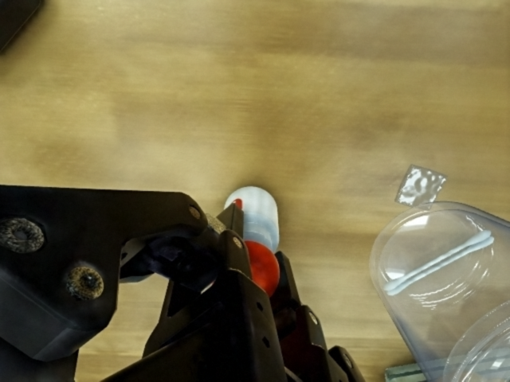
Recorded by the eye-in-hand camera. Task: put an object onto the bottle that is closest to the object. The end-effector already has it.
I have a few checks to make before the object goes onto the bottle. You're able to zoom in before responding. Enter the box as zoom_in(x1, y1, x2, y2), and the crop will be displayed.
zoom_in(180, 200, 310, 330)
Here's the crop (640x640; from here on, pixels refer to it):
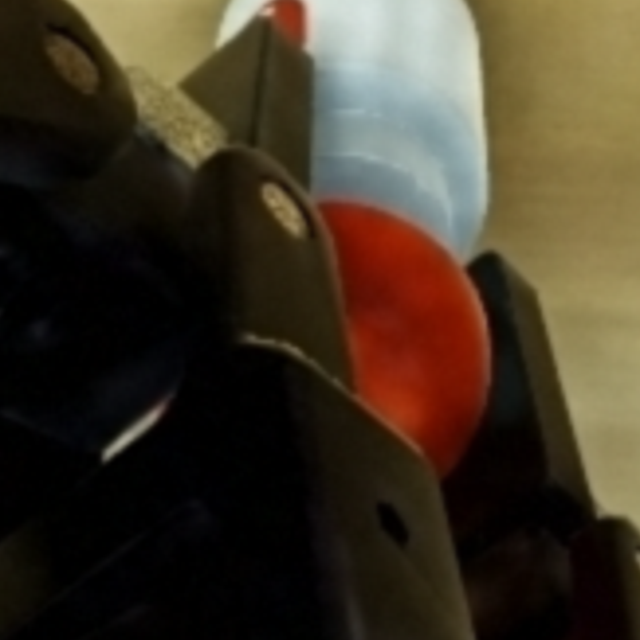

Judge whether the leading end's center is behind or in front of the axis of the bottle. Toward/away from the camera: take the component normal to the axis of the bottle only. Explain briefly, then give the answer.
Leading end at (320, 343), bottle at (341, 254)
Gap along the axis ≈ 12.5 mm
Pushed straight on, it lands at (324, 269)
Its miss has a component of 14.9 px away from the viewer
Scale that way ≈ 8.9 px/mm
Offset = 14.9 / 8.9 = 1.7 mm
Final answer: Behind

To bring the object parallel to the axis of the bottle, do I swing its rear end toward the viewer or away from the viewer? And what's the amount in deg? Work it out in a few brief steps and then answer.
Leading end at (320, 343)
10 mm back along its center line: (319, 415)
If it were straight, that would be at (316, 414)
The difference has a component of 0.2 px away from the viewer
At about 10.13 px/mm, that's 0.2 / 10.13 = 0.0 mm
Its rear end leans asin(0.0 / 10) = 0° that way
Final answer: 0°

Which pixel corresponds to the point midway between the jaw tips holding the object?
(336, 210)

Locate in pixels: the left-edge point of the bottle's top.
(227, 250)

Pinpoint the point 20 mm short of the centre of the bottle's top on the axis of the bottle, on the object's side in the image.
(337, 380)

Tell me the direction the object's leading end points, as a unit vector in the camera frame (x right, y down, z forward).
[-0.02, -0.32, 0.95]

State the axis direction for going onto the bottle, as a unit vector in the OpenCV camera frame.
[0.00, -0.32, 0.95]

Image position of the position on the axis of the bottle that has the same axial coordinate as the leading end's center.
(338, 328)

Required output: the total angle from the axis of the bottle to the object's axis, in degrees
1°
